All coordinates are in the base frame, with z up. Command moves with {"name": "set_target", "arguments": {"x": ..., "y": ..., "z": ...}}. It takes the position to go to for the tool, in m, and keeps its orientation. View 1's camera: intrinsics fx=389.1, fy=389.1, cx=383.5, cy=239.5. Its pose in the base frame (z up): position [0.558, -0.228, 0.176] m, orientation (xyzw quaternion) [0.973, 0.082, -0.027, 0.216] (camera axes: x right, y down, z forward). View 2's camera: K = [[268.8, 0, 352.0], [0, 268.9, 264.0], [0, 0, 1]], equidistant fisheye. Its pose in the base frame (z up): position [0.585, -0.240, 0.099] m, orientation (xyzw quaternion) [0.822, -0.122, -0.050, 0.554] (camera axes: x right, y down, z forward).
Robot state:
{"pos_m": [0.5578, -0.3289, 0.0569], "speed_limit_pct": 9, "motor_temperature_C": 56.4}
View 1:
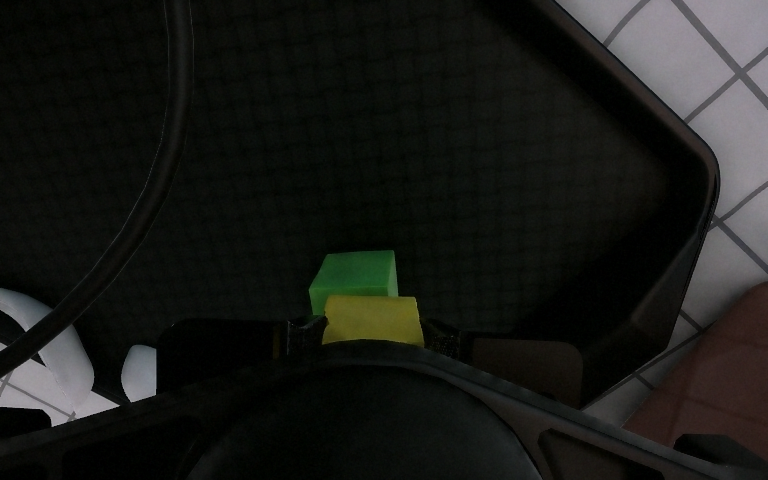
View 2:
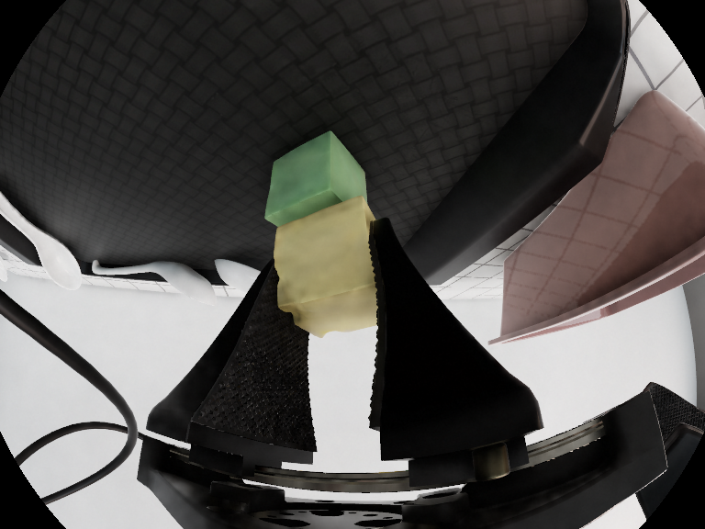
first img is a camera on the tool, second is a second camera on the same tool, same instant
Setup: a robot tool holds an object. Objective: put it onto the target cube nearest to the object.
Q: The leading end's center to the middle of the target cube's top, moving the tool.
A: {"name": "set_target", "arguments": {"x": 0.5485, "y": -0.3329, "z": 0.0473}}
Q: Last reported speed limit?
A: 9%
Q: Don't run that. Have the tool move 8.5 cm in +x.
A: {"name": "set_target", "arguments": {"x": 0.6428, "y": -0.3289, "z": 0.0569}}
